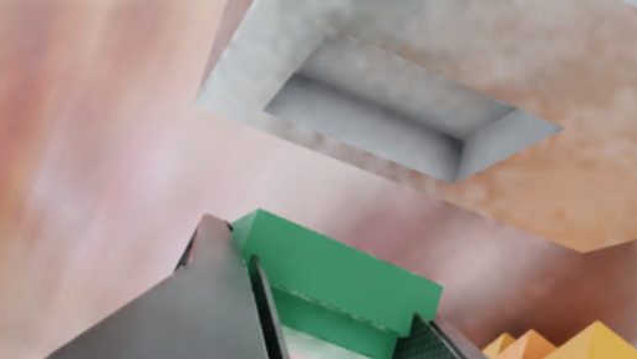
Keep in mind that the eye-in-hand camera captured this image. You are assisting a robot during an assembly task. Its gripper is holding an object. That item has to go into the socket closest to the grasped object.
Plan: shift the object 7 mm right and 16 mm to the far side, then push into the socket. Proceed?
Not yet. That move goes the wrong way. Swing the object's back end 3.0° right, pivoting on its leading end. Turn it 3.2° counterclockwise, as seen from its back end. Move the object 7 mm right and 16 mm to the near side. Then push it straight in.

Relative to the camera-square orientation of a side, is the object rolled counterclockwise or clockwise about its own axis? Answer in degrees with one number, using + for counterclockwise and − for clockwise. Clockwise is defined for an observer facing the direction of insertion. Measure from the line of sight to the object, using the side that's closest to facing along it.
-17.3
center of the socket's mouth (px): (401, 118)
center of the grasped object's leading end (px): (318, 259)
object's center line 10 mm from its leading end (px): (299, 317)
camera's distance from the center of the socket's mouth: 13.8 cm
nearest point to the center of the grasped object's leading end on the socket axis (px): (368, 248)
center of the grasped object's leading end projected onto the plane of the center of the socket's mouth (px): (350, 142)
